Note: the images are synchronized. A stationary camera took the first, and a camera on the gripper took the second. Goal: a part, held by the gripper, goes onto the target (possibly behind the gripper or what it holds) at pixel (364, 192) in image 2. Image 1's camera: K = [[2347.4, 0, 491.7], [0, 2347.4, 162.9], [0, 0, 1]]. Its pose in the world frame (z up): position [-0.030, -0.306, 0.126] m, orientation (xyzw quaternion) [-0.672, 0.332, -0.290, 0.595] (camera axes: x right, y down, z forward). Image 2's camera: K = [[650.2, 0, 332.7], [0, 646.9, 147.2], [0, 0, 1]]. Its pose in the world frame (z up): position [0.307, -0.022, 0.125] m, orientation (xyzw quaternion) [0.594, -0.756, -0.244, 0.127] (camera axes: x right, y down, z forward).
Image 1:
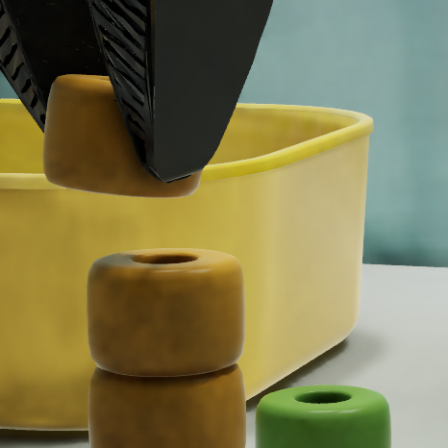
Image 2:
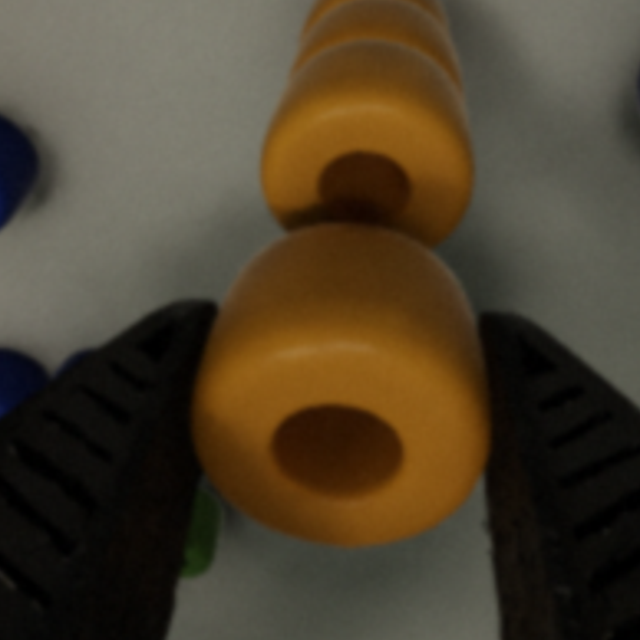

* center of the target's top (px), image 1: [165, 257]
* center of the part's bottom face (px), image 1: [120, 189]
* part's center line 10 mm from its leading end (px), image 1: [125, 133]
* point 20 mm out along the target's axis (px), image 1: [162, 146]
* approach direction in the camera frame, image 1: [0.01, 0.99, 0.12]
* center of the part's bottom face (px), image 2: [348, 315]
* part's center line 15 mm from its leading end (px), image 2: [339, 419]
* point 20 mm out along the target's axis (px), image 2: [352, 310]
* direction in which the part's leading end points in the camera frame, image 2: [0.07, -0.41, 0.91]
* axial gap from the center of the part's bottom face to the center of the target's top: 0.0129 m
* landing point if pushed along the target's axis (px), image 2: [356, 243]
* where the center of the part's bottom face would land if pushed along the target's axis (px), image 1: [122, 262]
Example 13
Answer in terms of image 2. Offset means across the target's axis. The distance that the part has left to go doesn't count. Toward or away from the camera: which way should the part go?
Toward the camera
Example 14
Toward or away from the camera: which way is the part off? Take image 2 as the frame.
Away from the camera
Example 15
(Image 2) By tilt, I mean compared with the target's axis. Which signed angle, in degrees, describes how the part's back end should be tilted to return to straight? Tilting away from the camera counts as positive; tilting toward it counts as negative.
+7°
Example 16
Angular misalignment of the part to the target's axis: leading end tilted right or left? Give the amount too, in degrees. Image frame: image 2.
left, 1 deg
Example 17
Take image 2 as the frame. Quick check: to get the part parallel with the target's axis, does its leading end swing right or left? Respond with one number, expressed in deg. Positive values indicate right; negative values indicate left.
+1
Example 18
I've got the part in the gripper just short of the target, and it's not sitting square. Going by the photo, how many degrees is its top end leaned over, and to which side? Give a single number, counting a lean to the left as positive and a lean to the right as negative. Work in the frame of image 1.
-7°
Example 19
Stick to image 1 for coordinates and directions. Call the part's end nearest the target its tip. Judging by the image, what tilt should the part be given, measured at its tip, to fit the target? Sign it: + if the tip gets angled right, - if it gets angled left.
7°
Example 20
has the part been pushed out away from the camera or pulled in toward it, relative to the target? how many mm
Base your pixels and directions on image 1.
pulled in toward the camera, 3.1 mm
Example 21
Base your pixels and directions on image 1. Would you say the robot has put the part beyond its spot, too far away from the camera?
No
